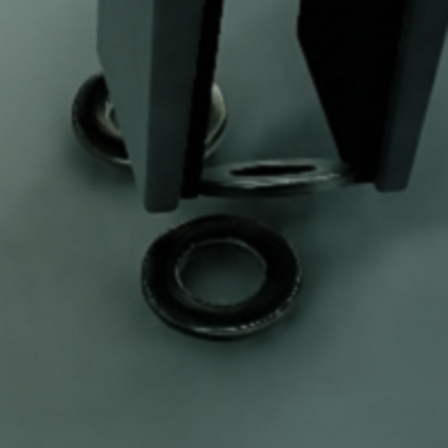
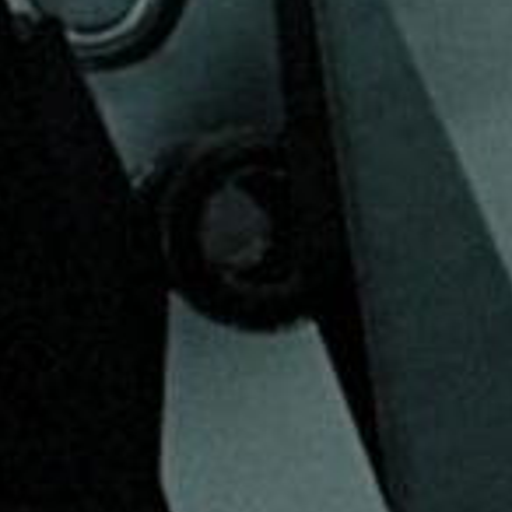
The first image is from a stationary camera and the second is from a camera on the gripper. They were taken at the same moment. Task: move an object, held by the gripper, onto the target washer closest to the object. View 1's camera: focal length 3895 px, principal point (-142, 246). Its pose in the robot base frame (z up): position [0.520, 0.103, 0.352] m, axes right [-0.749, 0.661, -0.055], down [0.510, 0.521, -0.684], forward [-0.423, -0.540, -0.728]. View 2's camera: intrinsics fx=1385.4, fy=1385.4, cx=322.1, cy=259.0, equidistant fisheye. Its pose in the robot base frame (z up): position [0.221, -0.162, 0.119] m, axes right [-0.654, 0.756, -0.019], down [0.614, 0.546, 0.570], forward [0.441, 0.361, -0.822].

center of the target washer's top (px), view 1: (221, 271)
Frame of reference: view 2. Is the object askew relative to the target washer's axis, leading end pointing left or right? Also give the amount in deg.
right, 11°
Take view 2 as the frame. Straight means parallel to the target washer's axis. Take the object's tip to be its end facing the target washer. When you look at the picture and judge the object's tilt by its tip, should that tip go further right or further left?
The tip should go further left.
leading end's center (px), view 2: (263, 228)
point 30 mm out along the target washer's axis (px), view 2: (183, 423)
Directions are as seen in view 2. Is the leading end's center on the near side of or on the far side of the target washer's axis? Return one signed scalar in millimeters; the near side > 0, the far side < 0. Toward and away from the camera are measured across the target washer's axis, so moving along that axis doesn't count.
+6.6
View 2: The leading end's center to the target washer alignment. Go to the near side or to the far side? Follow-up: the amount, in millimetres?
far side, 6.6 mm
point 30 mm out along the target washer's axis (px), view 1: (225, 94)
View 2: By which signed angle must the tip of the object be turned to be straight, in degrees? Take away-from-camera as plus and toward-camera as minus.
-37°
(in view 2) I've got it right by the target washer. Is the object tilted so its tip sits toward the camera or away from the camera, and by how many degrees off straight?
Tip away from the camera, 37°
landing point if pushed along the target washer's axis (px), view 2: (268, 177)
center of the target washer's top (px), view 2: (213, 226)
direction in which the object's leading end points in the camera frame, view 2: [0.13, 0.06, 0.99]
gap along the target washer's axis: 9.2 mm
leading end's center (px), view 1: (273, 186)
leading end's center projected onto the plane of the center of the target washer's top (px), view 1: (272, 238)
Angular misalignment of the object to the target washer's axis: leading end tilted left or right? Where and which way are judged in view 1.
right
